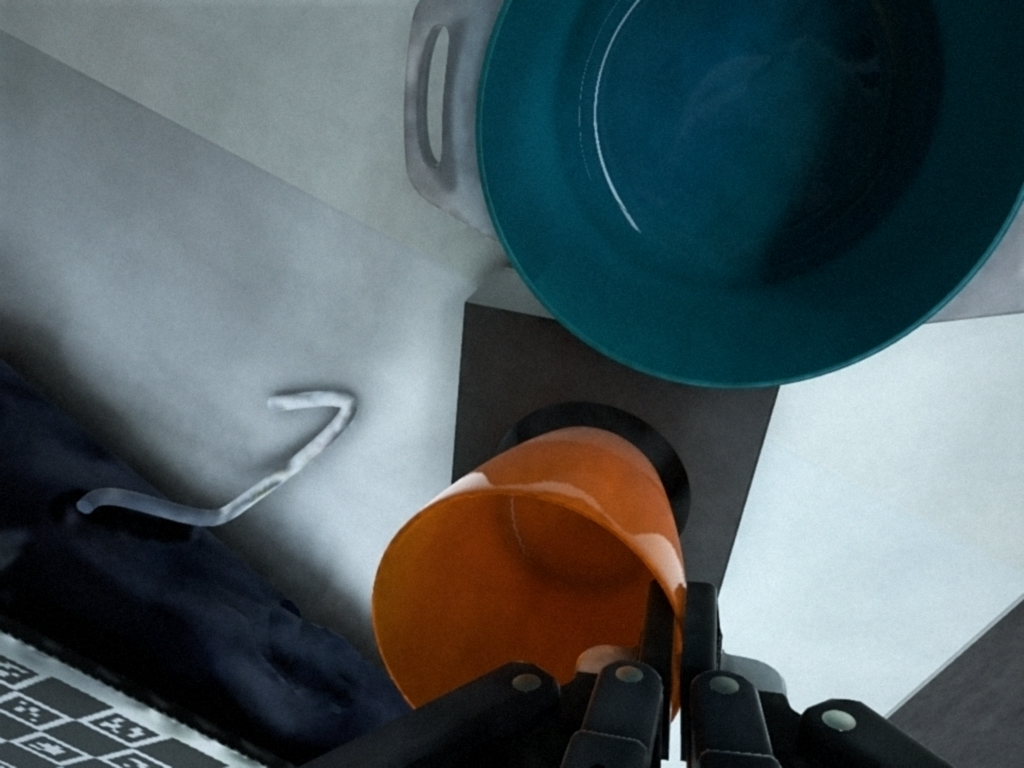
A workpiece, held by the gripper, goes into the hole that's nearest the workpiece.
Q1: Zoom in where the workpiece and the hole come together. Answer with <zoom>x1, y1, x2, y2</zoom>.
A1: <zoom>260, 218, 810, 768</zoom>
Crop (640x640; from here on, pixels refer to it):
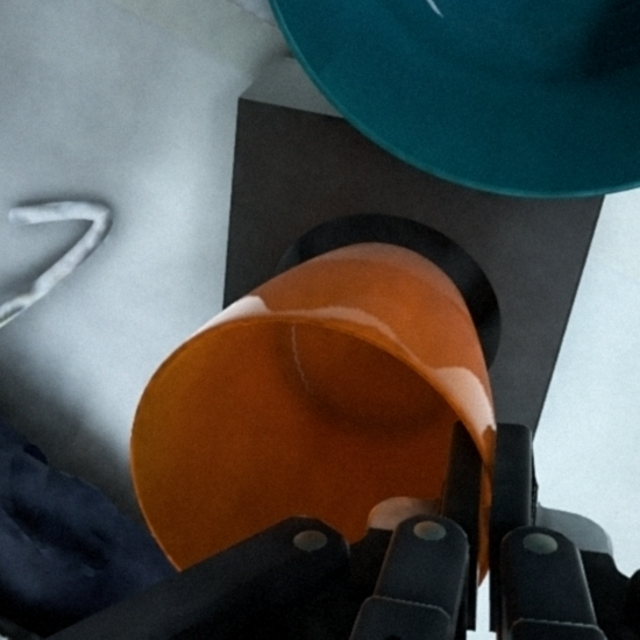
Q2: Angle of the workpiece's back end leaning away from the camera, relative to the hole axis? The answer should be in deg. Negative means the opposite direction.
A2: -7.4
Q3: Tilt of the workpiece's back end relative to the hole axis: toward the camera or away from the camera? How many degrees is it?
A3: toward, 7.4°
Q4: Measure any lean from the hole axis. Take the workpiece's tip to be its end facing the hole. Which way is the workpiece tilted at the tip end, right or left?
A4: Right
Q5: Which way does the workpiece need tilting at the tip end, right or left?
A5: Left
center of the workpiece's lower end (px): (380, 327)
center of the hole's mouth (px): (381, 318)
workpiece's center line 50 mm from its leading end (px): (336, 418)
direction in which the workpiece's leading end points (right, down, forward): [0.29, -0.28, 0.91]
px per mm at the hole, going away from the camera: 2.9
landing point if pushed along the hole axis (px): (382, 319)
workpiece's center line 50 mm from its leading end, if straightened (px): (341, 444)
